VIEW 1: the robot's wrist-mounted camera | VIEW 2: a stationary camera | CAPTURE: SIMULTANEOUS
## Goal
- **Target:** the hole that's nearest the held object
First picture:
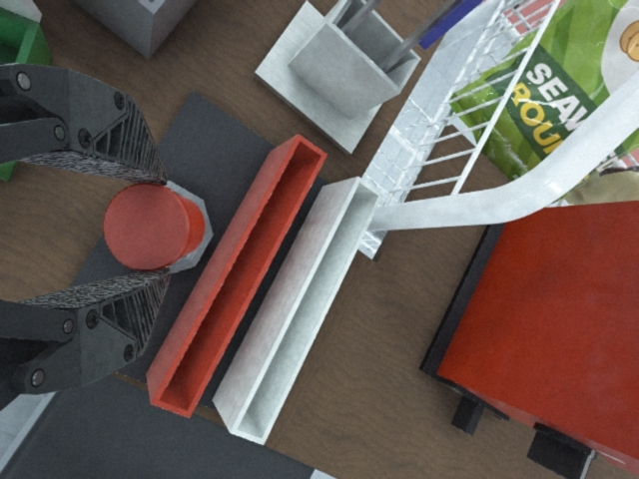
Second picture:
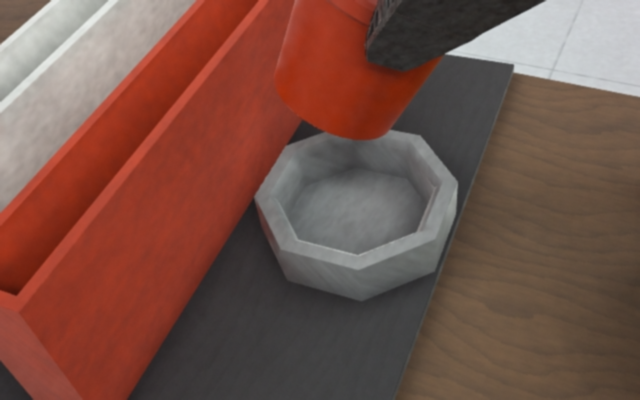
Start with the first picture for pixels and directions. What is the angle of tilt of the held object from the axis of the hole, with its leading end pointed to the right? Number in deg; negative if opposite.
28.3

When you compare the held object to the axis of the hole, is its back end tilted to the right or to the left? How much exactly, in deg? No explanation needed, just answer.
28.3° left

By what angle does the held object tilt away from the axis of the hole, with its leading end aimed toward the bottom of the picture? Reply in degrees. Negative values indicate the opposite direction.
-2.5

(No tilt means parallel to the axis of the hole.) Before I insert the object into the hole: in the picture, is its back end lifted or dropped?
Dropped
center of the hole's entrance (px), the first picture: (164,228)
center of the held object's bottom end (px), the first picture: (175,226)
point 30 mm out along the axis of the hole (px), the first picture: (168,227)
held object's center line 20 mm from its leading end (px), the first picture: (158,226)
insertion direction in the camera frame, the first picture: [-0.42, 0.00, 0.91]
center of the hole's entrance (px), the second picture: (354,188)
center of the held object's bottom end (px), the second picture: (333,98)
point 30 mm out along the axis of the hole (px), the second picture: (346,107)
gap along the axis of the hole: 33.7 mm
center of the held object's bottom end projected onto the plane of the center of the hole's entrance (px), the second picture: (344,191)
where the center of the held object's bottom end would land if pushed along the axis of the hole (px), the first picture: (169,228)

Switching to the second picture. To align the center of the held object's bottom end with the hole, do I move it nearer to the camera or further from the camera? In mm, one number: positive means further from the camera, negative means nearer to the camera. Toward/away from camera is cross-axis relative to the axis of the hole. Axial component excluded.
0.5
